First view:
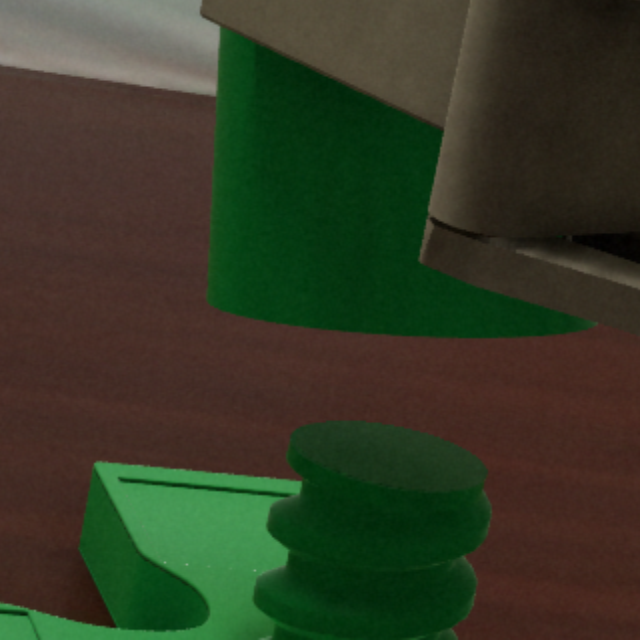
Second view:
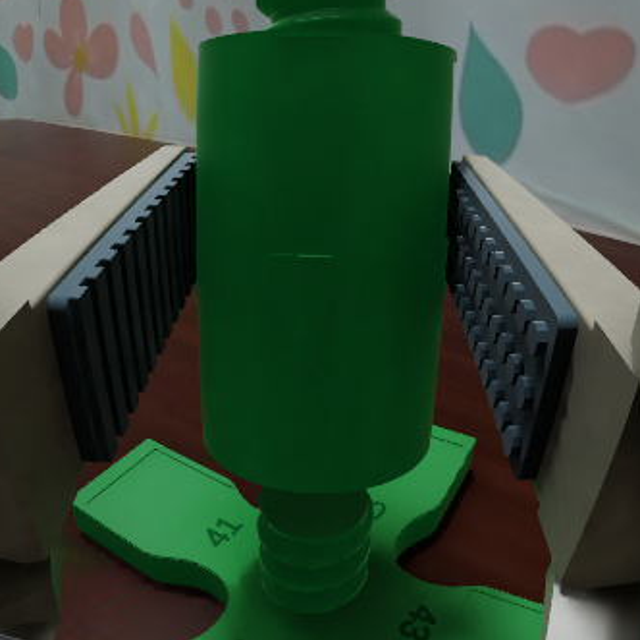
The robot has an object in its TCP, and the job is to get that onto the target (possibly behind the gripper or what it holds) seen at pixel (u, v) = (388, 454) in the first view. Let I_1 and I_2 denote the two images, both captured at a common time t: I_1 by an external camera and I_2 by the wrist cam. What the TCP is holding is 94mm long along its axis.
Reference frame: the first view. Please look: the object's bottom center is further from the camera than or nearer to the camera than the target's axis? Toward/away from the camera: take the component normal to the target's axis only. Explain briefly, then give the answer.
The first view: bottom at (403, 309), target at (388, 454)
The second view: bottom at (316, 430), target at (313, 497)
Let g be the gap along the axis, d the offset away from the first view's camera, and s the offset to the right in the first view
s ≈ -1.5 mm
In the first view it looks 15.4 mm out along the axis: 0.95 g + 0.3 d = 15.4
In the second view it looks 0.6 mm across the axis (right is positive): 0.75 d + 0.66 s = 0.6
Solving: g = 15.5 mm, d = 2.1 mm
Answer: further

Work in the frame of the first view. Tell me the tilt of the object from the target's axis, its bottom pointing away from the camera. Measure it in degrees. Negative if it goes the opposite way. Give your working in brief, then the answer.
If it were straight, the object would be seen about 74° from end-on
It's seen about 83° from end-on
Its upper end leans 83 - 74 = 9° further from the camera, so its bottom points nearer to the camera
Answer: -9

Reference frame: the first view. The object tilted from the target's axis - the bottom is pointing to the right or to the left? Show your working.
Bottom at (403, 309)
10 mm back along its center line: (408, 215)
If it were straight, that would be at (420, 219)
The difference has a component of 13.1 px to the left
At about 9.4 px/mm, that's 13.1 / 9.4 = 1.4 mm
Its upper end leans asin(1.4 / 10) = 8° that way, so its bottom points to the right
Answer: right
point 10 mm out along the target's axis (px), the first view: (405, 366)
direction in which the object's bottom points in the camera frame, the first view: [-0.06, 0.99, 0.12]
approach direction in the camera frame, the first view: [-0.19, 0.95, 0.26]
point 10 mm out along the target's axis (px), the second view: (313, 461)
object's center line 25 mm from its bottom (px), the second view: (320, 300)
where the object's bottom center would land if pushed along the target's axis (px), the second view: (316, 488)
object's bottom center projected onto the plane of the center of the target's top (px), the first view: (376, 446)

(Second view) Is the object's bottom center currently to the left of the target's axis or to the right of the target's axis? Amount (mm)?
0.6 mm right
